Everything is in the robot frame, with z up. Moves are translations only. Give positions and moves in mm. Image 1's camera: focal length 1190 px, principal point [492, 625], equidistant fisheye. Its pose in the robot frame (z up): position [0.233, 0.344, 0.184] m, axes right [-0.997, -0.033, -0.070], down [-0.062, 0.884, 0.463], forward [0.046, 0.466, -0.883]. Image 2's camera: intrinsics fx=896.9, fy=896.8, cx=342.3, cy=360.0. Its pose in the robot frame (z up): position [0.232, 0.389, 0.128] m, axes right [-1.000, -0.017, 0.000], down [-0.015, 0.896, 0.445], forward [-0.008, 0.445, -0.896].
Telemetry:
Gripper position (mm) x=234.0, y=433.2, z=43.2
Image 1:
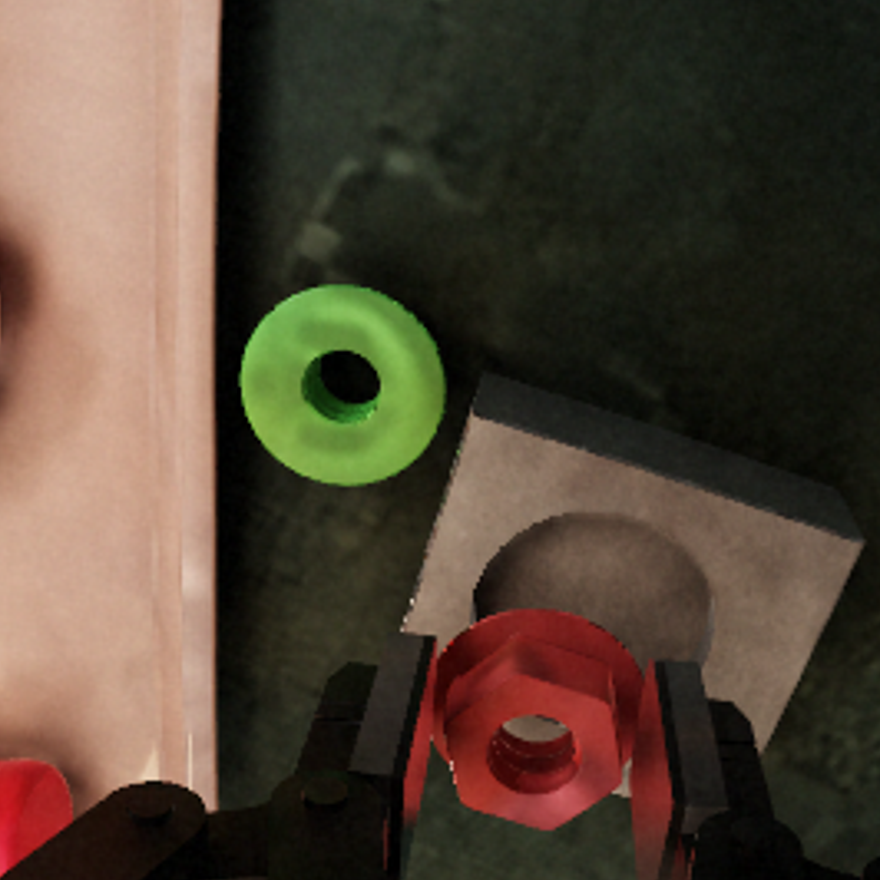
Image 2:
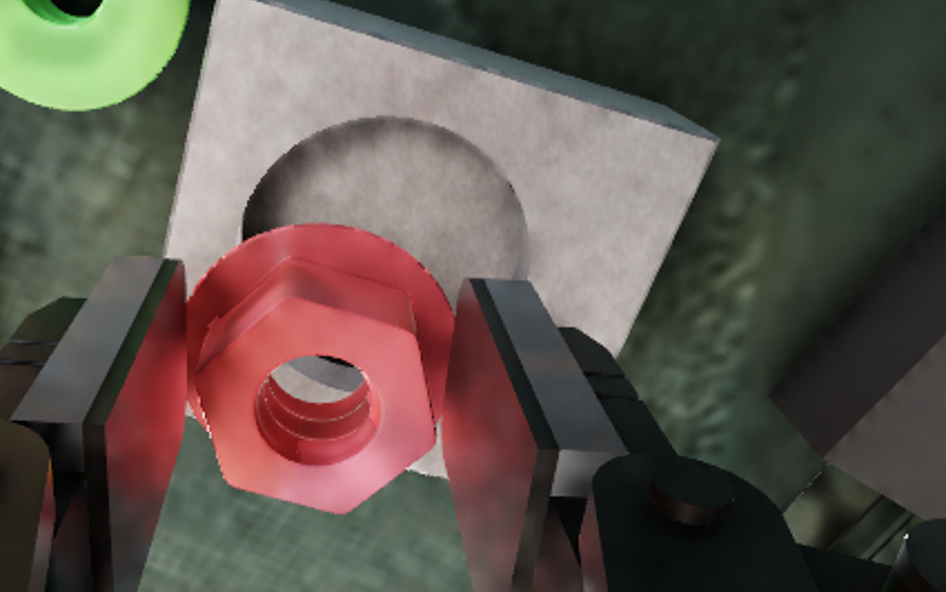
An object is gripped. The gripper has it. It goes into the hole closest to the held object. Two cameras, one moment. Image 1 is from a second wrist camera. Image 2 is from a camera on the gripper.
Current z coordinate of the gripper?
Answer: 43.2
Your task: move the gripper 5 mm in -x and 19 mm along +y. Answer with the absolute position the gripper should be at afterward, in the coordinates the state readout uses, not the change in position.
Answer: x=229.0, y=452.2, z=43.2
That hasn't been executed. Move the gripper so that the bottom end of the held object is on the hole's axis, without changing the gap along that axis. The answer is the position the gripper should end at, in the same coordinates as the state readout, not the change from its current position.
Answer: x=226.0, y=428.1, z=43.2
